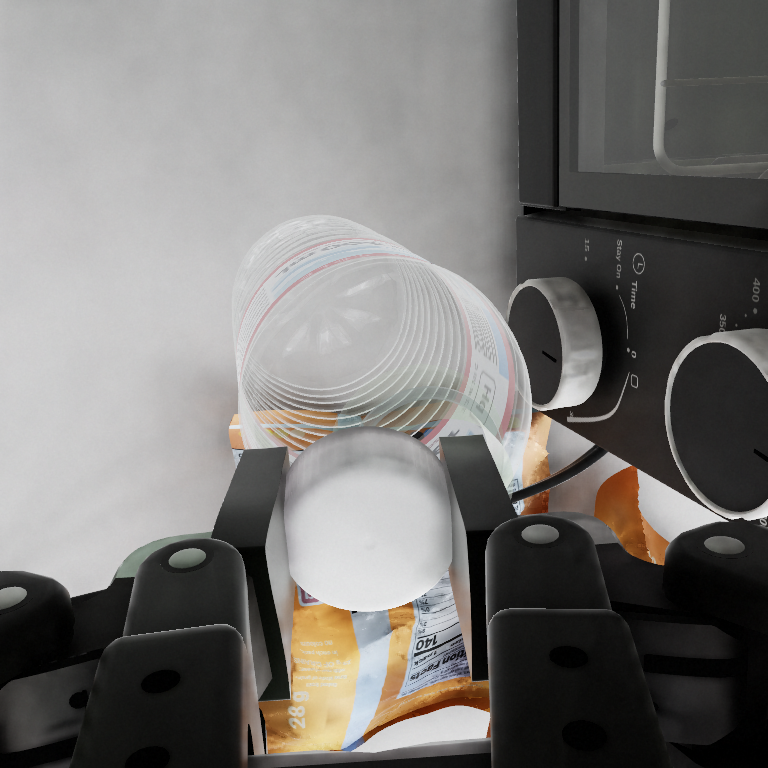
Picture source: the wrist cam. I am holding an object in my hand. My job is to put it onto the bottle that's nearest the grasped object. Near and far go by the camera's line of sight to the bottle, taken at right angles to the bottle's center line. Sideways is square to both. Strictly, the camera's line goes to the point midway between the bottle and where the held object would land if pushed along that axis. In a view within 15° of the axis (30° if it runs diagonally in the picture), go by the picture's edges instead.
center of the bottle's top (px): (427, 465)
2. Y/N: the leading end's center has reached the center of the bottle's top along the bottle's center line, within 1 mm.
no
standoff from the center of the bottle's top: 12 mm
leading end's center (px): (366, 502)
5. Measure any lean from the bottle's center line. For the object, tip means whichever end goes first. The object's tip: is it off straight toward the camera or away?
Toward, by 5°.
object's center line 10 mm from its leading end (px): (369, 539)
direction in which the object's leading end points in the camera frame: [-0.05, -0.42, 0.90]
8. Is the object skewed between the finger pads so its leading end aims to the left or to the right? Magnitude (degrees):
0°
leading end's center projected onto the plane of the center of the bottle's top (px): (355, 474)
